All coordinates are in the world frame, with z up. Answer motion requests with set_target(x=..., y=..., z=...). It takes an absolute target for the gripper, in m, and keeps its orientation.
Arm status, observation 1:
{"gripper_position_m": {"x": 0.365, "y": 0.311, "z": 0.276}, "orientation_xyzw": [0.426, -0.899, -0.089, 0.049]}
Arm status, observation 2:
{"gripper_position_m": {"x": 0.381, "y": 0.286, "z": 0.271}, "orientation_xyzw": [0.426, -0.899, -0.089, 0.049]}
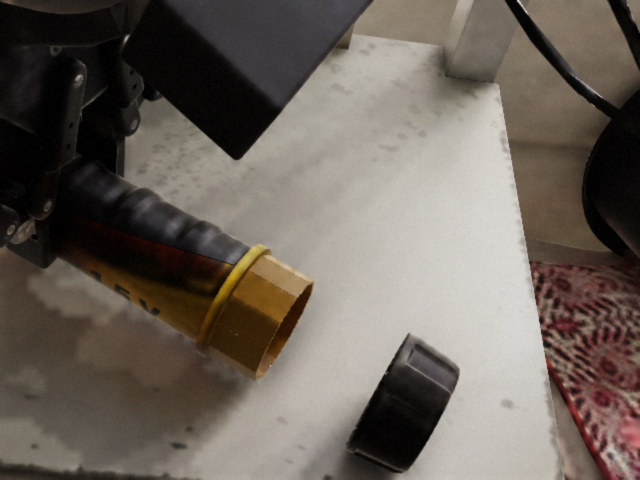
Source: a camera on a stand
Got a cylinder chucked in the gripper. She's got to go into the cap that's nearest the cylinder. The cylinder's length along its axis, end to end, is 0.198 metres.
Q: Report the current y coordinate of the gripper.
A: 0.286 m
